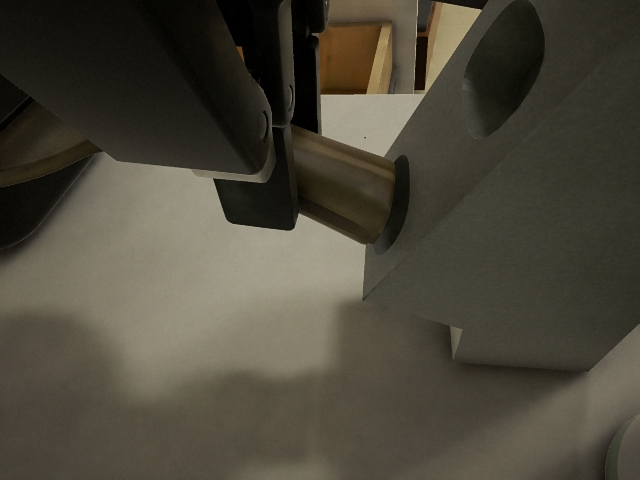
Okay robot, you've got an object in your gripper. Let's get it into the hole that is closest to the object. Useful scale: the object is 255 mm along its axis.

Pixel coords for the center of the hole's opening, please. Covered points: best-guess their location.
[390, 204]
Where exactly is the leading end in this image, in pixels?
[381, 203]
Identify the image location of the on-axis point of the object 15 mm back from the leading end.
[341, 186]
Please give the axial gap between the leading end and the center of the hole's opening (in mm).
4
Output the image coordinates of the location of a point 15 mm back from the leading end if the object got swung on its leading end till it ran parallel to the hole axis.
[341, 189]
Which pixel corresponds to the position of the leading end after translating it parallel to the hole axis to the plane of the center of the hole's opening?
[393, 207]
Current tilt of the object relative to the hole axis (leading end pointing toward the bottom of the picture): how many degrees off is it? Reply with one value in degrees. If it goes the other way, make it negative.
4
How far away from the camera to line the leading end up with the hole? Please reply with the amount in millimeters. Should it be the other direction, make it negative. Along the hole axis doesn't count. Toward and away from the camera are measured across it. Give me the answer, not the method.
4
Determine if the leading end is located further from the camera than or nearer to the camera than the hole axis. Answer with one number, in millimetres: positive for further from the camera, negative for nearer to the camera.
-4
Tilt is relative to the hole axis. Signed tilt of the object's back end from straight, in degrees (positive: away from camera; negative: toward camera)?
+2°
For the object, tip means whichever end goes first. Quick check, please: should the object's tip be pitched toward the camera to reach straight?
No
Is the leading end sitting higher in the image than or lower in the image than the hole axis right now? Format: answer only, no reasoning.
Lower
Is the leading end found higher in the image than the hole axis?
No
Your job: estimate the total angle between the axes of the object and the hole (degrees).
4
